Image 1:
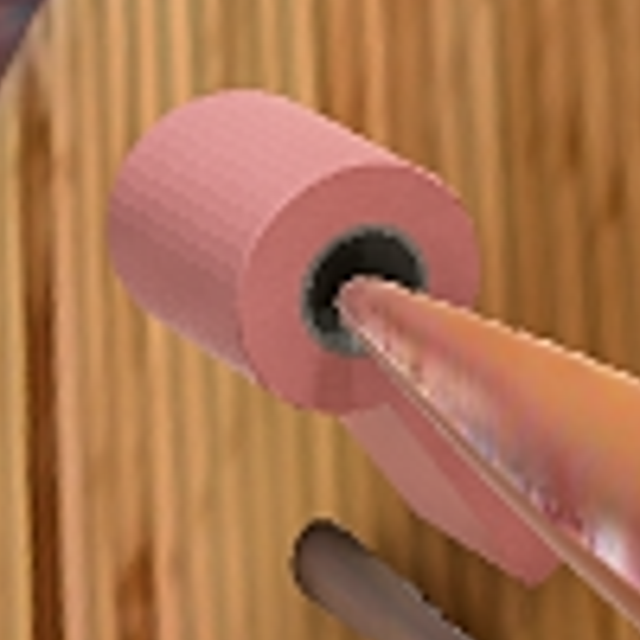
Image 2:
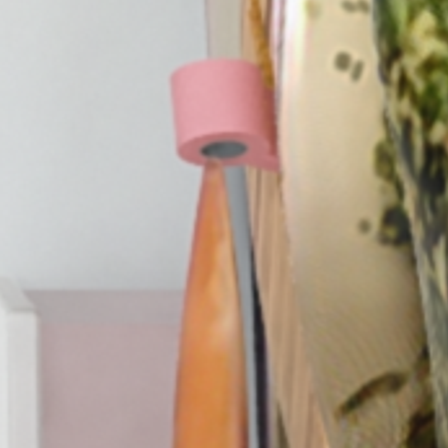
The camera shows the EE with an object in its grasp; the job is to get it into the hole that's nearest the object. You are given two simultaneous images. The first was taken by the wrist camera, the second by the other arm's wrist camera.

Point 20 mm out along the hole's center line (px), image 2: (229, 203)
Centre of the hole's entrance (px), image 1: (366, 291)
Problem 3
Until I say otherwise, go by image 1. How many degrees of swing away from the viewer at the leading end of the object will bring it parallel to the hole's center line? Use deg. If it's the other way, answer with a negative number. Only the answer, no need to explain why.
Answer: -6
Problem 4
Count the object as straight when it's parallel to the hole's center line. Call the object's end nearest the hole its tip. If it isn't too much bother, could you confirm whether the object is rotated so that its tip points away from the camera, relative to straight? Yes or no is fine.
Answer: Yes
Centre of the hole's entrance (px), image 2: (223, 149)
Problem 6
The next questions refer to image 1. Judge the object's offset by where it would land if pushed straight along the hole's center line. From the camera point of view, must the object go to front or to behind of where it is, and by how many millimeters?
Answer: To behind, 3.7 mm
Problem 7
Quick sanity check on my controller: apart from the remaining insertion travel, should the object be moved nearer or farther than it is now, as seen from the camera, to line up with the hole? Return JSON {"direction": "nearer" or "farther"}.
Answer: {"direction": "farther"}
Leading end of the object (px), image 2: (213, 158)
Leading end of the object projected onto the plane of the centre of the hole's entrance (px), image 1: (338, 287)
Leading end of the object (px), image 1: (353, 296)
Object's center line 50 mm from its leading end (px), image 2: (211, 294)
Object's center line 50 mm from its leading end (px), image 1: (581, 451)
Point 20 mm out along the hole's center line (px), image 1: (466, 348)
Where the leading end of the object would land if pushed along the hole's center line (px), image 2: (212, 150)
